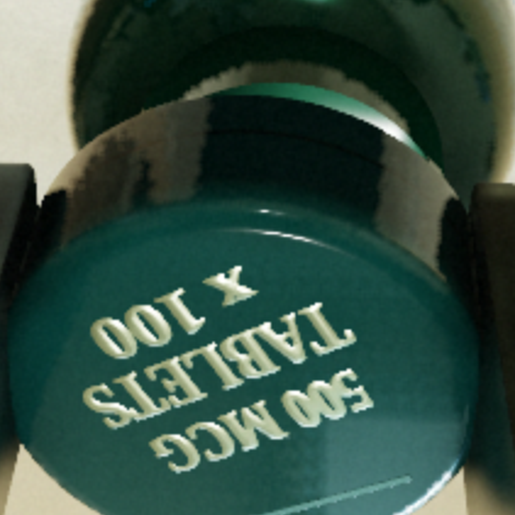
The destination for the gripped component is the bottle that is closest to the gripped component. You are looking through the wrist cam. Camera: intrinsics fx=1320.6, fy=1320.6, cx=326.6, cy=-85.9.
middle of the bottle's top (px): x=280, y=232
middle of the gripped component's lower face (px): x=255, y=274
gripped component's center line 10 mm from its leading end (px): x=246, y=361
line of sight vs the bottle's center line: 35 degrees
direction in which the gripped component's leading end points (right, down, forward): [0.03, -0.48, 0.88]
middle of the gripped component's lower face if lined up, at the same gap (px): x=278, y=252
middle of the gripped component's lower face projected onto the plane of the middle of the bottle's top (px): x=258, y=253
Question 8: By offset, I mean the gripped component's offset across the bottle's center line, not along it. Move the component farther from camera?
No
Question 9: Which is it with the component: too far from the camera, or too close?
Too far from the camera, 2.5 mm.
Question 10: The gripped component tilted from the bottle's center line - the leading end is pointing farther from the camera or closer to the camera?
closer
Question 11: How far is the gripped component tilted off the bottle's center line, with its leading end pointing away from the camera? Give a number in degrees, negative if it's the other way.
-7
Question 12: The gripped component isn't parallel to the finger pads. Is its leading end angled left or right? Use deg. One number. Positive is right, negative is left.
+2
